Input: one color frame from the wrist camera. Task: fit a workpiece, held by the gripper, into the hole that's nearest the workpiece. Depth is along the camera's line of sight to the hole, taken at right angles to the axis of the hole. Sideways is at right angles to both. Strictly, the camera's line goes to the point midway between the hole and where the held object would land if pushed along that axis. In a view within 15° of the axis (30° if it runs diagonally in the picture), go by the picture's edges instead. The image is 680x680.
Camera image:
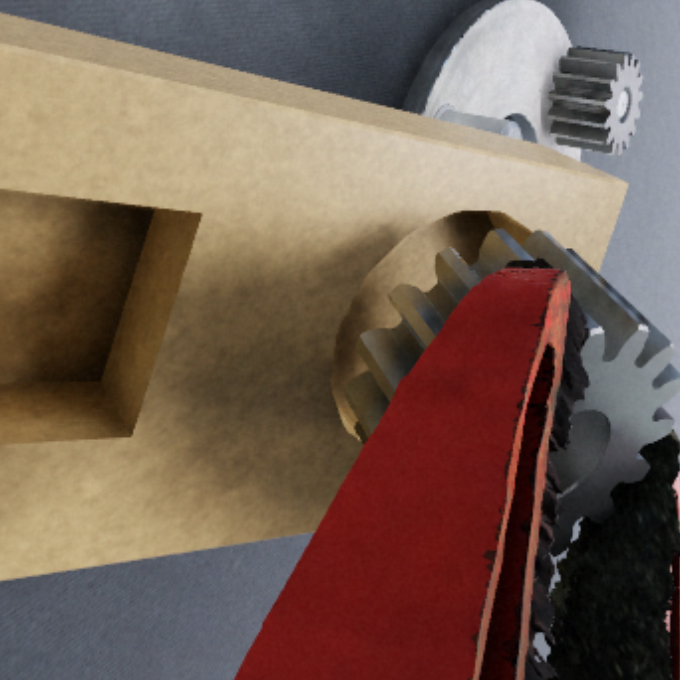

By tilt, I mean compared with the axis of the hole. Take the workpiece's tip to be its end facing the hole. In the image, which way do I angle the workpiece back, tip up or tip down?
Tip down

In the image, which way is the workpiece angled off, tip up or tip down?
Tip up

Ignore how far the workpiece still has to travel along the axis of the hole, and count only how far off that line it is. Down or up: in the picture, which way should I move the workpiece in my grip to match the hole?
down

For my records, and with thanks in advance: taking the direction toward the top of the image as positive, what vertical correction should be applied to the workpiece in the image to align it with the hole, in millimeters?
-1 mm

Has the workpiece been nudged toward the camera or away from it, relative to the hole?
Toward it

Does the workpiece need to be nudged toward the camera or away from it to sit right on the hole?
Away from it

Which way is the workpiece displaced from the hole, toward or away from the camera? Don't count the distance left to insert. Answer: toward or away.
toward
